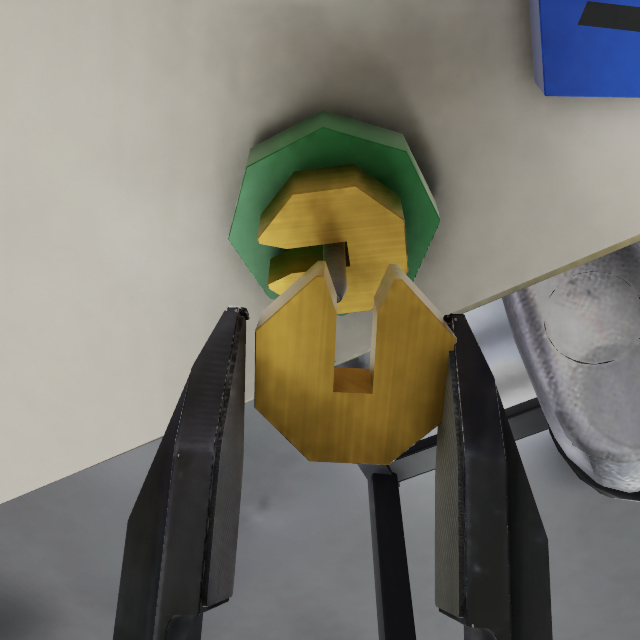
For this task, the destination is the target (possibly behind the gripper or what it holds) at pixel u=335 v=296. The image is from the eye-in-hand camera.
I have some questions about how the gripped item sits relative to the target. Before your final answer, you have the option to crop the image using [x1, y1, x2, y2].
[180, 180, 470, 470]
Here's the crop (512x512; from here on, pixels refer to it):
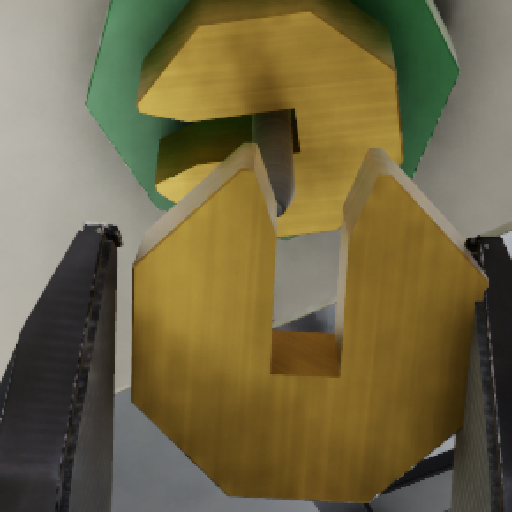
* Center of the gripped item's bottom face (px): [304, 301]
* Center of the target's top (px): [274, 205]
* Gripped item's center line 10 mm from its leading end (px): [306, 333]
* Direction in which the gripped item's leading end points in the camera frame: [0.03, -0.28, 0.96]
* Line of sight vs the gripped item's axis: 19°

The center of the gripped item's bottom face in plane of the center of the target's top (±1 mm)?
No
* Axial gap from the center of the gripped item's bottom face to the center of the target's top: 23.5 mm
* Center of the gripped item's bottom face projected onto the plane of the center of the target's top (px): [297, 187]
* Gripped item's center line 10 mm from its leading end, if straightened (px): [308, 360]
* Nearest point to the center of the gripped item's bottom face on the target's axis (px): [278, 320]

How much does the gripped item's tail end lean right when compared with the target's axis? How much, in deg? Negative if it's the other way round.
0

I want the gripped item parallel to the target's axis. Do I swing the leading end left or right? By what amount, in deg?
0°

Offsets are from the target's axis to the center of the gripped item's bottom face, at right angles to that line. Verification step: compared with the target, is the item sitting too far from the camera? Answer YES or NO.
NO

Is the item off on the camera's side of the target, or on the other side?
the camera's side

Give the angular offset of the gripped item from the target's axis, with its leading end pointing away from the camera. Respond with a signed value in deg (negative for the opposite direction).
19

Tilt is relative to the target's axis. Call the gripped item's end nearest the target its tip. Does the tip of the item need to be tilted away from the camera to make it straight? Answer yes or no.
no

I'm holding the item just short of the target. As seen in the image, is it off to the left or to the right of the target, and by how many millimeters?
To the right, 3.1 mm

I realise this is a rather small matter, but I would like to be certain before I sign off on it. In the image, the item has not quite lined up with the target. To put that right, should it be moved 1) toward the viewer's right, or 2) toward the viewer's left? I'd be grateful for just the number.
2
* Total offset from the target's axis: 4.0 mm
